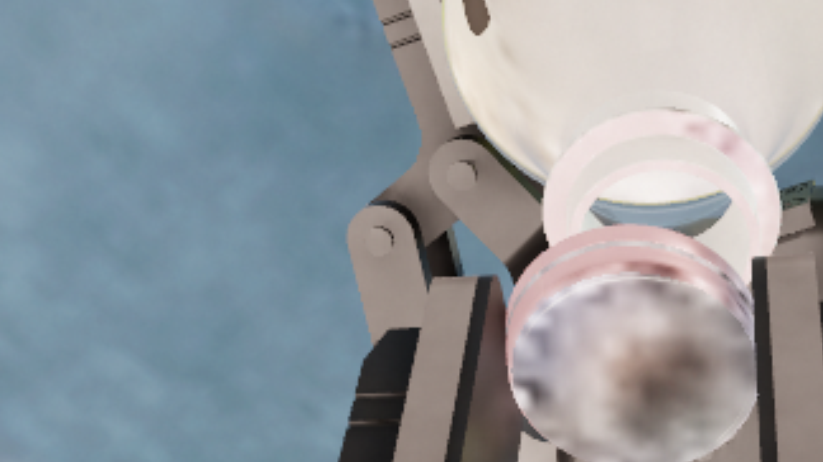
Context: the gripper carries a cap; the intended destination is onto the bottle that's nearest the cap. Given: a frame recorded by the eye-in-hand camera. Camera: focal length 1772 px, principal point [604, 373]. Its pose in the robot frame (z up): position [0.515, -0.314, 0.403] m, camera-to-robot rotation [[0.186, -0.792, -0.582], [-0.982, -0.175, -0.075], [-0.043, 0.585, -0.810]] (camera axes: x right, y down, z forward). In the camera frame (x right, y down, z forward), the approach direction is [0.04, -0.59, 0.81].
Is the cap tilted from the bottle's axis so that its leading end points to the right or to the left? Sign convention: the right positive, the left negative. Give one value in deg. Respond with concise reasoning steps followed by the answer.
Leading end at [632, 332]
10 mm back along its center line: [628, 385]
If it were straight, that would be at [629, 385]
The difference has a component of 1.4 px to the left
At about 9.37 px/mm, that's 1.4 / 9.37 = 0.1 mm
Its back end leans asin(0.1 / 10) = 1° that way, so its leading end points to the right
=> 1
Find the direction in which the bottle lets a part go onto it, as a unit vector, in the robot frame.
[0.00, 0.00, -1.00]
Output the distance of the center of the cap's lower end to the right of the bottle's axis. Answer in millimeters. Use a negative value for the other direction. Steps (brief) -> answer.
Leading end at [632, 332], bottle at [664, 246]
Gap along the axis ≈ 29.8 mm
Pushed straight on, it lands at [639, 197]
Its miss has a component of 26.4 px to the left
Scale that way ≈ 7.94 px/mm
Offset = 26.4 / 7.94 = 3.3 mm
=> -3.3
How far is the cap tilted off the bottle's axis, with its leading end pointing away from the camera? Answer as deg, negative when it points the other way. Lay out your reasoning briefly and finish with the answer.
Leading end at [632, 332]
10 mm back along its center line: [628, 385]
If it were straight, that would be at [629, 385]
The difference has a component of 0.6 px further from the camera
At about 7.55 px/mm, that's 0.6 / 7.55 = 0.1 mm
Its back end leans asin(0.1 / 10) = 1° that way, so its leading end points nearer to the camera
=> -1
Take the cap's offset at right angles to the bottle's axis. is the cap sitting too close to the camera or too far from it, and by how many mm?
too close to the camera, 7.0 mm
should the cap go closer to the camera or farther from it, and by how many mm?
farther from the camera, 7.0 mm
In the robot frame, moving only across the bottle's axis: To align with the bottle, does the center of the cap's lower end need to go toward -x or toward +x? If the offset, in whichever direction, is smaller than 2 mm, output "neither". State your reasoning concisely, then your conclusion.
Move to the right ≈ 3.3 mm, along [0.17, -0.99, 0.00]
Move further from the camera ≈ 7.0 mm, along [-0.99, -0.17, 0.00]
x: 3.3 × 0.17 + 7.0 × -0.99 = -6.4 mm
=> -x
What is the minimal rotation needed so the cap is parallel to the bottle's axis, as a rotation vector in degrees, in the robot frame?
[1, 1, 0]
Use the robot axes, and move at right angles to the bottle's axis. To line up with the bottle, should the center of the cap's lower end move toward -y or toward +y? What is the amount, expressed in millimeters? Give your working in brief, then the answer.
Move to the right ≈ 3.3 mm, along [0.17, -0.99, 0.00]
Move further from the camera ≈ 7.0 mm, along [-0.99, -0.17, 0.00]
y: 3.3 × -0.99 + 7.0 × -0.17 = -4.5 mm
=> 4.5 mm -y
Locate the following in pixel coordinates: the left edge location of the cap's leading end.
[505, 325]
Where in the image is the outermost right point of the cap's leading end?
[760, 338]
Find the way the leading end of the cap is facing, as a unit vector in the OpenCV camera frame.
[0.06, -0.59, 0.80]
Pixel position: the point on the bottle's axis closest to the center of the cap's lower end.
[660, 384]
